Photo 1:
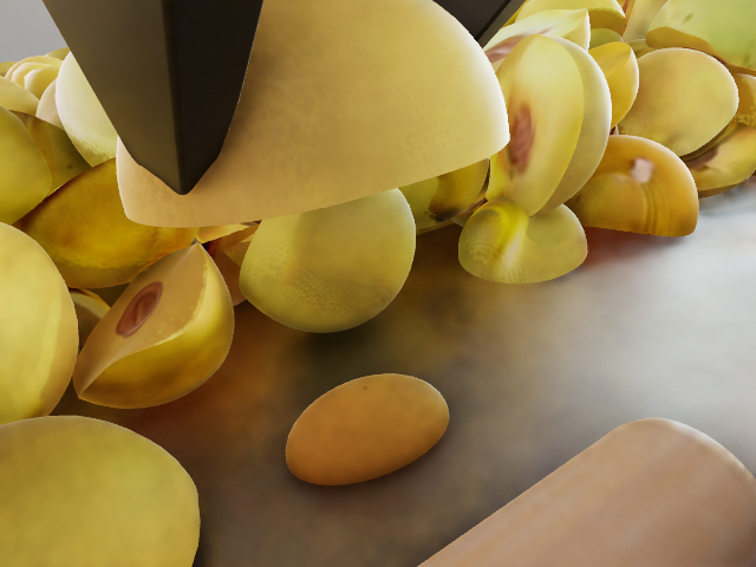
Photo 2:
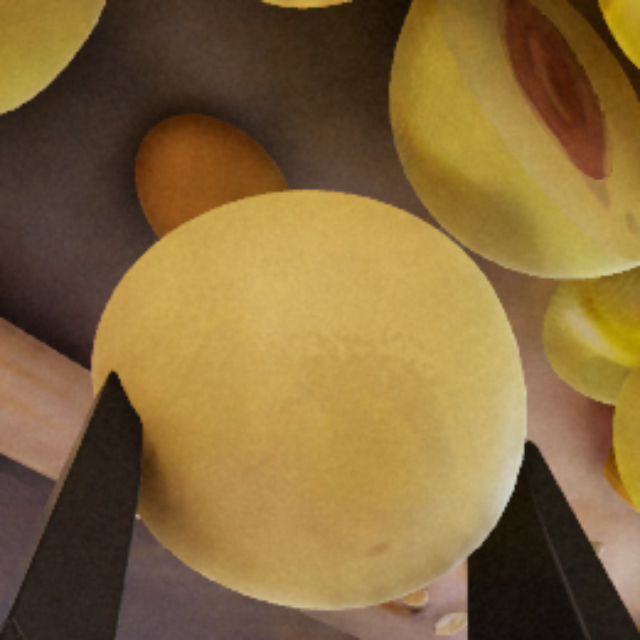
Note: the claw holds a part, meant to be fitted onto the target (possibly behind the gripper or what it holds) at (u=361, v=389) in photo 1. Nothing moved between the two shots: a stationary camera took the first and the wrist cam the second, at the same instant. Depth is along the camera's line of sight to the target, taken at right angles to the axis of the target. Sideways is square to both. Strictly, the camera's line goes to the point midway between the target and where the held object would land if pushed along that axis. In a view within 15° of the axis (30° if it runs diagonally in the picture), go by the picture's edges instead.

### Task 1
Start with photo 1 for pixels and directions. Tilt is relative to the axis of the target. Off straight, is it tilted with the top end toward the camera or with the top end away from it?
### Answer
Top toward
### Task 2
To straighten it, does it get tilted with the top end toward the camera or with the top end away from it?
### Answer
Top away
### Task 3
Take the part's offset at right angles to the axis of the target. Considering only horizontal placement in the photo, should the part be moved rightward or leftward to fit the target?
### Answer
It should be moved leftward.
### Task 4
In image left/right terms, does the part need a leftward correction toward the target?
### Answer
Yes
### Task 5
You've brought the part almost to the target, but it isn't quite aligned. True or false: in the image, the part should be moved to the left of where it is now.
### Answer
True
